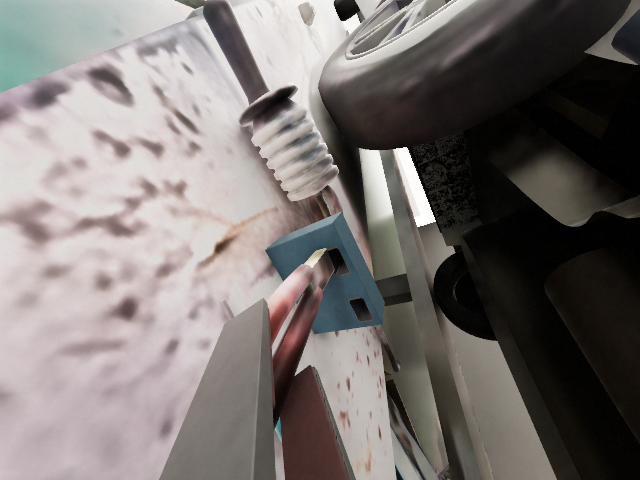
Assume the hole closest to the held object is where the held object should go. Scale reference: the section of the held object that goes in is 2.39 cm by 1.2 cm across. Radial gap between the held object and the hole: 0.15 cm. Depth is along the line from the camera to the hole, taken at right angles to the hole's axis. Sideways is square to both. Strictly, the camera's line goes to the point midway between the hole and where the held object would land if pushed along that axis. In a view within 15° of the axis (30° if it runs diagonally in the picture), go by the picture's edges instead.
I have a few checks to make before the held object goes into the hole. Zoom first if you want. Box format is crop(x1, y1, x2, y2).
crop(250, 190, 360, 300)
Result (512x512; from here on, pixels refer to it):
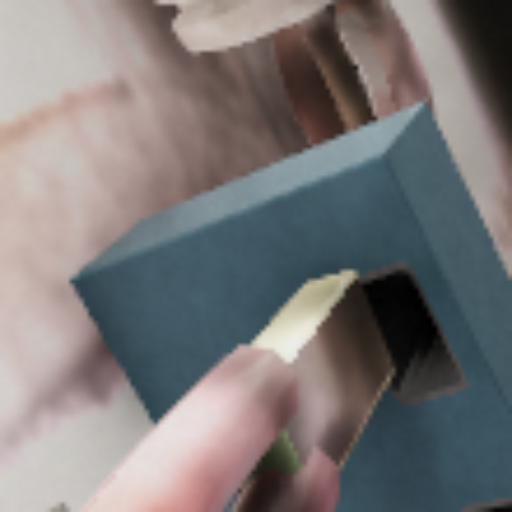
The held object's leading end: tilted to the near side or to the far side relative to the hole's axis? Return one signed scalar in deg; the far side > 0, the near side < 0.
+3.2
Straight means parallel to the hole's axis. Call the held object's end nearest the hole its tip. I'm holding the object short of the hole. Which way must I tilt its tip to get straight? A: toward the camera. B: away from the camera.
A
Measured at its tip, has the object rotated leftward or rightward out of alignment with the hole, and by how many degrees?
Leftward, 2.3°
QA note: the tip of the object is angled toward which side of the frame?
Left
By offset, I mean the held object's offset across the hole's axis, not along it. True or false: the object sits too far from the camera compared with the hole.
False
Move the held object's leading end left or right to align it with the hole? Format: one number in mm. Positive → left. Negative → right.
-10.7
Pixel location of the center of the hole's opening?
[402, 336]
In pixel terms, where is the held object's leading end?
[348, 320]
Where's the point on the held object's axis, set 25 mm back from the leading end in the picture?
[314, 385]
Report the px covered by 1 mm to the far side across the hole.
4.2
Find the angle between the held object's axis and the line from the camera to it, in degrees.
30.4°
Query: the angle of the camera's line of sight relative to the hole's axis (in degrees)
33.0°
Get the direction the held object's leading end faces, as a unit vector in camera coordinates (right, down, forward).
[0.26, -0.37, 0.89]
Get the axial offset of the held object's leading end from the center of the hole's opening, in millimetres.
9.2 mm
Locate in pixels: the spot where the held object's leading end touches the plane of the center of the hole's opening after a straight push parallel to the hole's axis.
[362, 298]
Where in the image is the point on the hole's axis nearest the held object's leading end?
[390, 359]
